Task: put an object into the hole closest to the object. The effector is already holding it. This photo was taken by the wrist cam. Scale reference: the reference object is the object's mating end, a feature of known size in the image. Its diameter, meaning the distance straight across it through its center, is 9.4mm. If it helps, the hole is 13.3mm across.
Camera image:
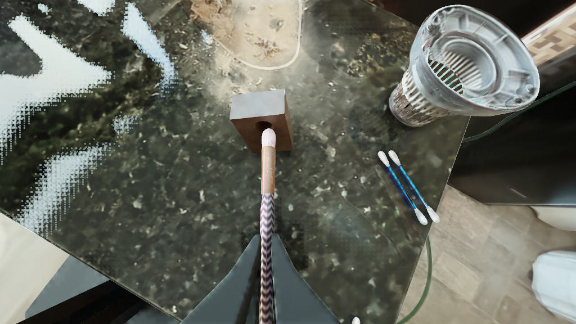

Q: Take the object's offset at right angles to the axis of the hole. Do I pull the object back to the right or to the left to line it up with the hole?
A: left
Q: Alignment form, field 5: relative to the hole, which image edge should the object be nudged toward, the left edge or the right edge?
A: Left edge
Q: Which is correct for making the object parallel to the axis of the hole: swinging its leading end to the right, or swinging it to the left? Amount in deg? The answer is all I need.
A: 0 deg
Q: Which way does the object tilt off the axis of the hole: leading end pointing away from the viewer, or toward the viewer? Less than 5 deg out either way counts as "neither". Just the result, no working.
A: neither
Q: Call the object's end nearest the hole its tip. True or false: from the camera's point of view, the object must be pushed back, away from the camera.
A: True
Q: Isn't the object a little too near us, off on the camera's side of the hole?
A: Yes
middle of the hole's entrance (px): [263, 126]
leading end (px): [269, 129]
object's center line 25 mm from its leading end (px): [268, 161]
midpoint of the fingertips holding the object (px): [266, 243]
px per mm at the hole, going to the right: 1.4
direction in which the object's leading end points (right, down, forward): [-0.03, -0.90, 0.43]
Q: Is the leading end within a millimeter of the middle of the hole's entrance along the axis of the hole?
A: no
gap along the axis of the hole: 3 mm
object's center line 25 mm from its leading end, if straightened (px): [268, 162]
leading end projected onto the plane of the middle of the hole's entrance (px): [269, 125]
